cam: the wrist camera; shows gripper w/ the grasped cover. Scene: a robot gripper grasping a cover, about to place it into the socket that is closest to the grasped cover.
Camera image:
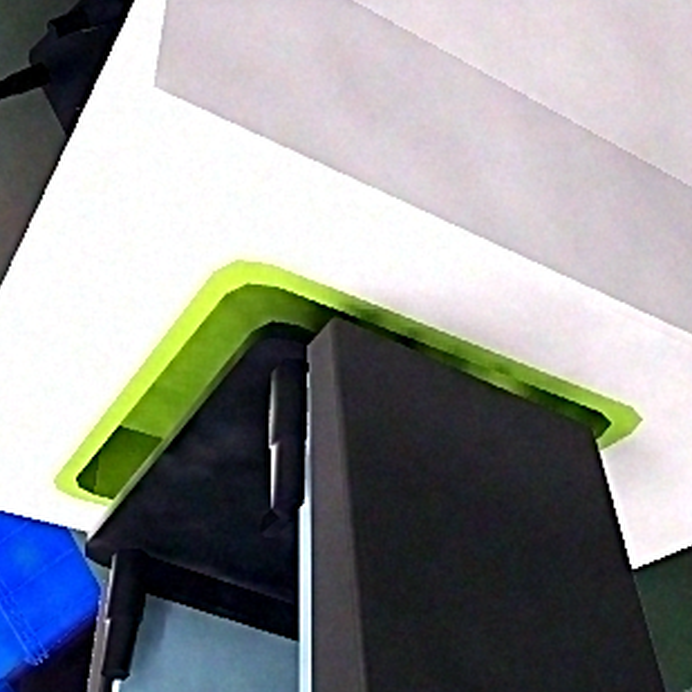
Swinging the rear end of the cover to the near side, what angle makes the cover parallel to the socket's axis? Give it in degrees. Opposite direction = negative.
-10
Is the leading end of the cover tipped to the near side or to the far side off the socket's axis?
far side
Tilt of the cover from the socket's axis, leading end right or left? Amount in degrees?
left, 1°
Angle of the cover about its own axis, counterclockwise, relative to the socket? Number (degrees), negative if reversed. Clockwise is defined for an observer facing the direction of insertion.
-2
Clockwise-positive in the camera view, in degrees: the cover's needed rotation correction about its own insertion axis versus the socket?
-2°
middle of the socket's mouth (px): (322, 458)
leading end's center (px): (321, 503)
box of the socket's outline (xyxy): [67, 272, 626, 567]
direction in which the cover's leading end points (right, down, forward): [0.03, -0.83, 0.56]
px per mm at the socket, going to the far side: 4.2
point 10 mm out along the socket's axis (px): (318, 538)
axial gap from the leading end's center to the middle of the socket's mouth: 6 mm
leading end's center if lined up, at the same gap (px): (320, 503)
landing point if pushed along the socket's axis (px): (323, 457)
